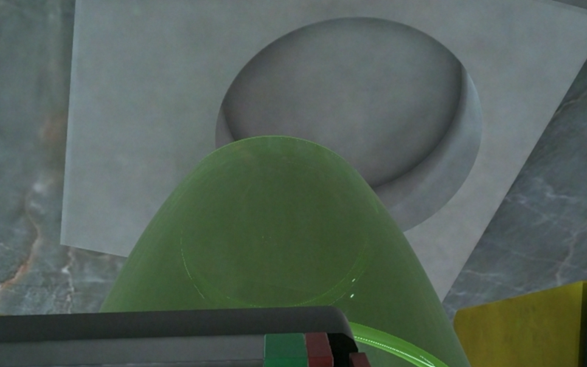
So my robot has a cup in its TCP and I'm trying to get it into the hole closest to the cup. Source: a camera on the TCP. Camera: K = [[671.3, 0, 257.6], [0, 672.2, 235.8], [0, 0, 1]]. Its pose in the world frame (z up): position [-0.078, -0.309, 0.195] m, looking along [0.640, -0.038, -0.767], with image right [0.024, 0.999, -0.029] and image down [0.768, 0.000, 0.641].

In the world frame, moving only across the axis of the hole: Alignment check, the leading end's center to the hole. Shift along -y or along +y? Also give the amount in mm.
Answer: +y, 21 mm

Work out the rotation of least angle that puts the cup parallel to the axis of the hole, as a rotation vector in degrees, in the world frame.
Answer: [0, 7, 0]

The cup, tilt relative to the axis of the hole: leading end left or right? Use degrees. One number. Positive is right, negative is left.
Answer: -1

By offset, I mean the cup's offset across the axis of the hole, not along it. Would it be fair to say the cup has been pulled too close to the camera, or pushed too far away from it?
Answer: pushed

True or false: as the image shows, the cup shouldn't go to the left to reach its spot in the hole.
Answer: True

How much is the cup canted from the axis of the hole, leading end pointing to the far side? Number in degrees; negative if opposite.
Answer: 7

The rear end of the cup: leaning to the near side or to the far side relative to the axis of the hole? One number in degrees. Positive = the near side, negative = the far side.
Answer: 7

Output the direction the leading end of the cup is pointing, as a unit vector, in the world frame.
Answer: [0.12, -0.01, -0.99]

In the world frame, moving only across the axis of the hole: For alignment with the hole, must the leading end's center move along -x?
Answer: Yes

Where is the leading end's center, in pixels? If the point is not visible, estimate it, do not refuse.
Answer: [273, 229]

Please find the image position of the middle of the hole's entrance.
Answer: [346, 145]

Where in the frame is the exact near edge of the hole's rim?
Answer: [346, 17]

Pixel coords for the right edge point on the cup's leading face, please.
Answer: [378, 223]

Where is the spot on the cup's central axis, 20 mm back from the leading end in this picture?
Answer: [272, 269]

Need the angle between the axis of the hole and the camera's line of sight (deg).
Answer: 33 deg

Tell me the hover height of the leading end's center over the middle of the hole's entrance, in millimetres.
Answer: 8 mm

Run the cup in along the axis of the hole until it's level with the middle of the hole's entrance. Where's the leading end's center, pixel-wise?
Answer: [273, 212]
